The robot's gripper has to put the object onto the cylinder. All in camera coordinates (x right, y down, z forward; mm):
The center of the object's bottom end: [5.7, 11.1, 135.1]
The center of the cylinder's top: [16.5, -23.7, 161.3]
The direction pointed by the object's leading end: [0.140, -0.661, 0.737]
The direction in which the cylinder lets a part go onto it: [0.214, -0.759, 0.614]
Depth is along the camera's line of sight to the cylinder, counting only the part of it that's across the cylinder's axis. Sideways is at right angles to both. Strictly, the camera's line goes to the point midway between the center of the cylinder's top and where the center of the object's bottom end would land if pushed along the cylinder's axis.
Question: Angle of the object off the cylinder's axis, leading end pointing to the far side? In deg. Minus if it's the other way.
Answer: 9
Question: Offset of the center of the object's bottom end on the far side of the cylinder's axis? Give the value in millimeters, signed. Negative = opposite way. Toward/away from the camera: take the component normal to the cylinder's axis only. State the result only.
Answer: 1.7
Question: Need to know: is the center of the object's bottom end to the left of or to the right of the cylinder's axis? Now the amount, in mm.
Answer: Left, 1.0 mm
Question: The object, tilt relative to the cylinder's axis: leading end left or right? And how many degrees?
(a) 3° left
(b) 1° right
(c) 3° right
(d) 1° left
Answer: a
